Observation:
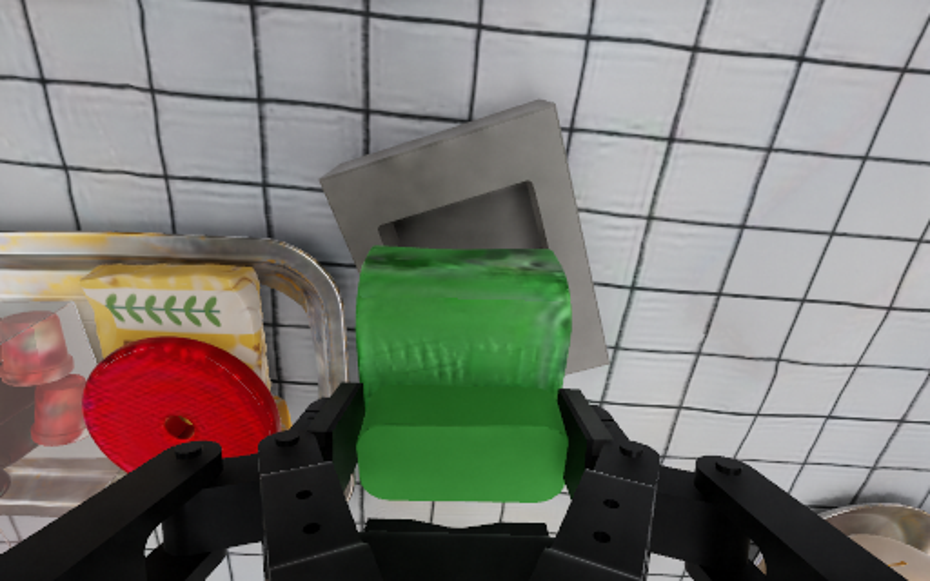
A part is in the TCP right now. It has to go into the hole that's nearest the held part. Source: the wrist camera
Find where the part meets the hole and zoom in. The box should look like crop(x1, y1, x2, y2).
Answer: crop(190, 50, 630, 490)
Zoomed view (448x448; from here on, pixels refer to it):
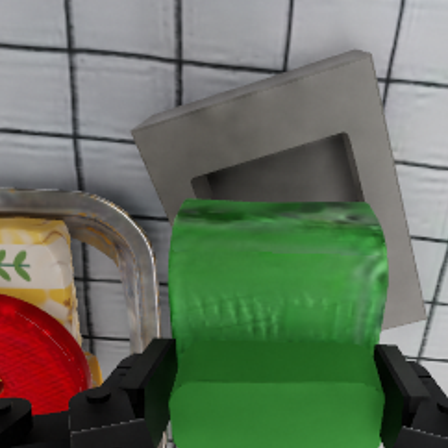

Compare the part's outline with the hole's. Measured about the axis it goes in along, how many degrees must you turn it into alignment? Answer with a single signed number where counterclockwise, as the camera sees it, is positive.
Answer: +18 degrees

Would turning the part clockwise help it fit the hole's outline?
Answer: No.

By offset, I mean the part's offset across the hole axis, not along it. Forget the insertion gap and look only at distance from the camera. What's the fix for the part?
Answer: Move it toward the camera.

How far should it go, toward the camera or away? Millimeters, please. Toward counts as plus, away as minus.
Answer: +6.4 mm
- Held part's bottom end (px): (274, 281)
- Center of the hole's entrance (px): (289, 228)
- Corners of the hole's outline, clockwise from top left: (188, 179), (348, 130), (382, 272), (240, 311)
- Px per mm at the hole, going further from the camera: 2.1
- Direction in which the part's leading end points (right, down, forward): [0.00, -0.40, 0.92]
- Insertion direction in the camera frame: [-0.01, -0.41, 0.91]
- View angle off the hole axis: 23°
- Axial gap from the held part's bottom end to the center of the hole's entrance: 0.0349 m
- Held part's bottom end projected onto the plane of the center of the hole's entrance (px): (274, 242)
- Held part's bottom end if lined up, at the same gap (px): (292, 265)
